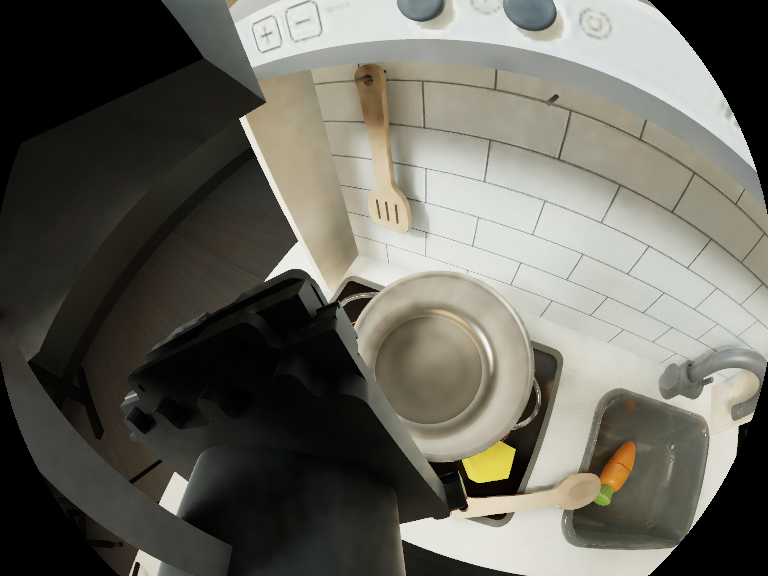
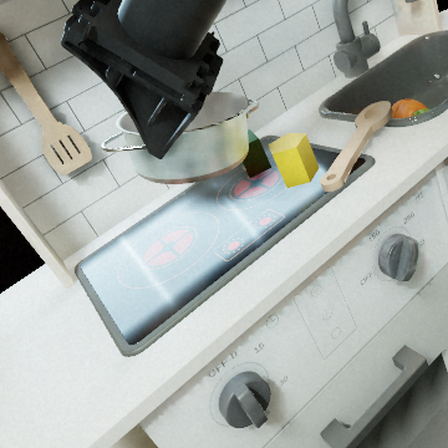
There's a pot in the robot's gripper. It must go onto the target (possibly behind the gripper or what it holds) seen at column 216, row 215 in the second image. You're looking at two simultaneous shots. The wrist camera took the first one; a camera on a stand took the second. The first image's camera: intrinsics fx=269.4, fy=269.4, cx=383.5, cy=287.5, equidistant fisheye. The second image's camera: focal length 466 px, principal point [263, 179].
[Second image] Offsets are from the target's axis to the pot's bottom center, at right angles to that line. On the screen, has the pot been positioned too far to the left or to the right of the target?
It has been positioned too far to the right.

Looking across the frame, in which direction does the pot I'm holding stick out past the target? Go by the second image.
To the right.

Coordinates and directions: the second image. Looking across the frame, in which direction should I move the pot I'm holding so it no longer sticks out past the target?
To the left.

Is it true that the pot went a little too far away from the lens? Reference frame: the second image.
Yes

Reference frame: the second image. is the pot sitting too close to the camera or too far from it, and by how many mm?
too far from the camera, 11.2 mm

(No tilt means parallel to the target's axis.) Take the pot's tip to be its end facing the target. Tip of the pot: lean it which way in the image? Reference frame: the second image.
Right

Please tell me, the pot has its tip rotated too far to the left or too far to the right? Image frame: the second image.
Too far to the left.

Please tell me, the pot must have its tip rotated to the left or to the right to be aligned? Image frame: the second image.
To the right.
